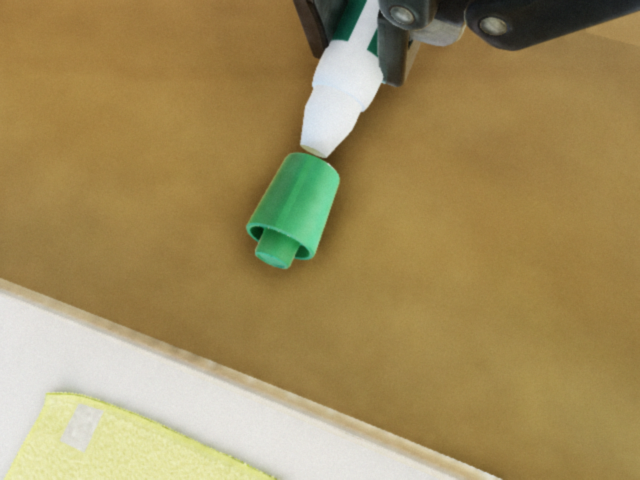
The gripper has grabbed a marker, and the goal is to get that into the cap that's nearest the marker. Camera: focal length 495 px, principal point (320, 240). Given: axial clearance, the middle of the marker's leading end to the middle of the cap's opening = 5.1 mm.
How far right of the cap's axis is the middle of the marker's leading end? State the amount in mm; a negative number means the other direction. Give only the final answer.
-1.9
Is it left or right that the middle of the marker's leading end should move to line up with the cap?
Right
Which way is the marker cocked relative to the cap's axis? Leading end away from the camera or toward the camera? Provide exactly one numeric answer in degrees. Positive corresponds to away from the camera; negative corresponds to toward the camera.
17
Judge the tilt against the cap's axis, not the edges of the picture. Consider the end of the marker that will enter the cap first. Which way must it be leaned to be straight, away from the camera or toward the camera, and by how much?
Toward the camera, 17°
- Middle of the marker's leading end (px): (313, 151)
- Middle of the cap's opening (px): (312, 169)
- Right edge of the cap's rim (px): (336, 181)
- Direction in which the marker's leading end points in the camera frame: [-0.42, 0.91, -0.02]
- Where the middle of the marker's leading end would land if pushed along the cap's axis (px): (306, 166)
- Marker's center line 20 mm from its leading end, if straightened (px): (339, 94)
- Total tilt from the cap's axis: 17 degrees
